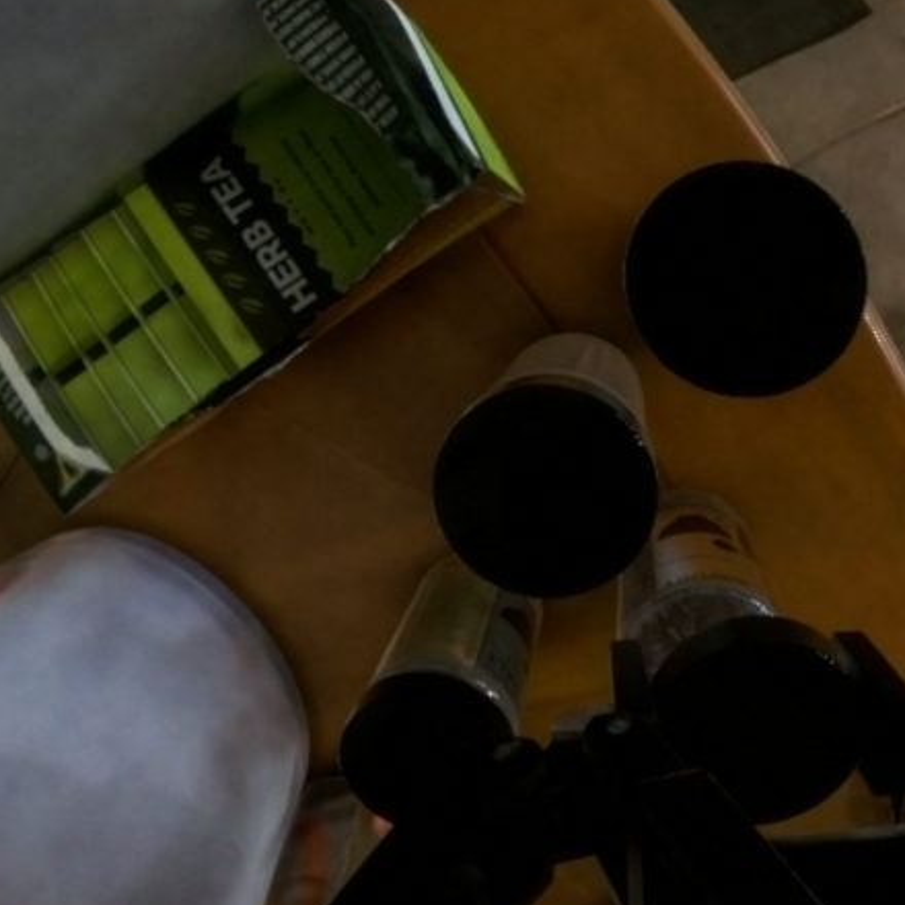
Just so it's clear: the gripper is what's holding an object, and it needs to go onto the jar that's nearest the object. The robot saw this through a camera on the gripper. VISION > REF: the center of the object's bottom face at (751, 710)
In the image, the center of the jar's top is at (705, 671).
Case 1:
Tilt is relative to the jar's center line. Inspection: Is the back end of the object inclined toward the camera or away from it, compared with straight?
The back end is inclined 3° toward the camera.
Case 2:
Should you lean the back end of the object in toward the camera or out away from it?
away
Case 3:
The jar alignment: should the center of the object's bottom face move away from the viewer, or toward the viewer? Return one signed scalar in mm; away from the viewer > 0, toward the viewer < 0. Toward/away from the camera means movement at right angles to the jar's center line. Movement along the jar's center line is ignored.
5
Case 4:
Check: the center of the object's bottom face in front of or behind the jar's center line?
in front
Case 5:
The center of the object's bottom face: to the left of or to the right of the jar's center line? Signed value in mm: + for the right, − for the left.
8
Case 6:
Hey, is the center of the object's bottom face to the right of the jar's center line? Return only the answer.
yes
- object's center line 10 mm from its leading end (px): (758, 738)
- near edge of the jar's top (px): (687, 593)
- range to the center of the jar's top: 18.2 cm
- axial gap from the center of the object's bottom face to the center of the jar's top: 26 mm
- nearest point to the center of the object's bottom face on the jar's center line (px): (716, 736)
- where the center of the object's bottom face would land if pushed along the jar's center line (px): (736, 647)
